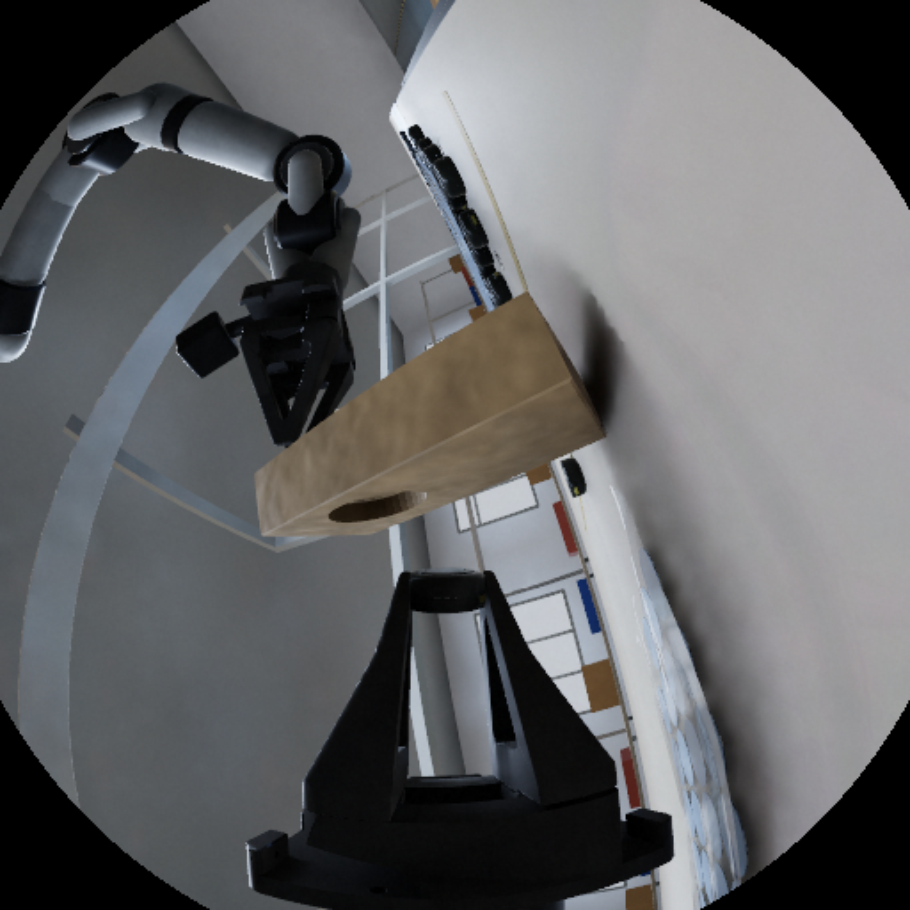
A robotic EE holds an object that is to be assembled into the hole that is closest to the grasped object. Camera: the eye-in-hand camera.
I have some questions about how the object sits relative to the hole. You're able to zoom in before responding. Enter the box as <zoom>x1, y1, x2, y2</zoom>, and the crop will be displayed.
<zoom>240, 350, 580, 690</zoom>
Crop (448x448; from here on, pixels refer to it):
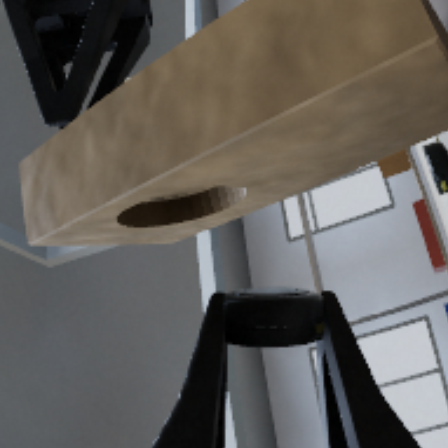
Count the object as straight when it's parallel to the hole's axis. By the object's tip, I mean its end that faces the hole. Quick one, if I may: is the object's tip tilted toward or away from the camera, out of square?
Toward
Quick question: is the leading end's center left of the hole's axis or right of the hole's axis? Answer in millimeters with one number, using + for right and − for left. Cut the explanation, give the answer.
+17.1
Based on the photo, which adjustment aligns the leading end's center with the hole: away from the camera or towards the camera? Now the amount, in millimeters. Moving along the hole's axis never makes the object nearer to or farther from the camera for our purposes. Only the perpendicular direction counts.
Hard to tell from this view: probably between 8.0 mm towards and 4.0 mm away. I'd look again from closer, or from another side.
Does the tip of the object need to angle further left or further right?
Further left
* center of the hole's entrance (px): (182, 208)
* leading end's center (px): (270, 289)
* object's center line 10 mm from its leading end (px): (271, 326)
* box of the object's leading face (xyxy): [221, 285, 319, 294]
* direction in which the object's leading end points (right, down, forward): [-0.02, -0.97, 0.22]
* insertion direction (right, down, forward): [-0.27, -0.91, 0.32]
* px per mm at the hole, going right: 3.8
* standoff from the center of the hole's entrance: 25.8 mm
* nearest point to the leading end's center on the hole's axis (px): (206, 305)
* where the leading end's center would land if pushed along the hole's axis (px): (245, 197)
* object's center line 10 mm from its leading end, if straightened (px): (280, 325)
